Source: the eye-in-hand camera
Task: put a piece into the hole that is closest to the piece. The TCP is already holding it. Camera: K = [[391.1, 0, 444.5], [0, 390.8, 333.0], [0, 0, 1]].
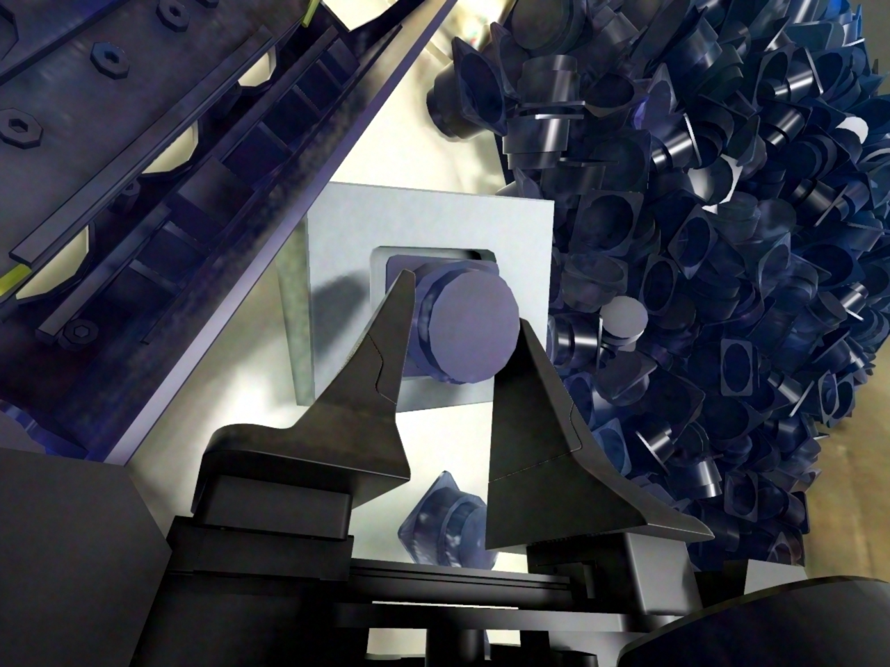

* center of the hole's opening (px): (436, 314)
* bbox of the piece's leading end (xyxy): [383, 254, 497, 376]
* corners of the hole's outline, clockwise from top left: (369, 245), (496, 249), (492, 372), (371, 383)
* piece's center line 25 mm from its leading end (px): (470, 326)
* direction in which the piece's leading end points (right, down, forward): [-0.37, -0.15, 0.92]
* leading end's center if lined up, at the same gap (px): (437, 314)
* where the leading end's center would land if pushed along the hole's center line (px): (441, 316)
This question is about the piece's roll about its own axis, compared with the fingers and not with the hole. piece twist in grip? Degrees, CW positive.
-18.8°
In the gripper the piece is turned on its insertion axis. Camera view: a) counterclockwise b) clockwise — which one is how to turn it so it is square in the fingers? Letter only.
b
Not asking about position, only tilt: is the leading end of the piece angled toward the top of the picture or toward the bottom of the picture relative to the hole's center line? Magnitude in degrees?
down, 0.5 degrees
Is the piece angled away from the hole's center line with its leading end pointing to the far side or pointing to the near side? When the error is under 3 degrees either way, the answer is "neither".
neither
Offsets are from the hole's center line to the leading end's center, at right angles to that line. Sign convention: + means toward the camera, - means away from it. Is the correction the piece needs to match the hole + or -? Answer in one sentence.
The correction is +.
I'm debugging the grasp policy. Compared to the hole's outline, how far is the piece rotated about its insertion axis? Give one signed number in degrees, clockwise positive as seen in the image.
2.2°
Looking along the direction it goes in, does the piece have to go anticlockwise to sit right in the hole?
Yes
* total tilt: 0.9 degrees
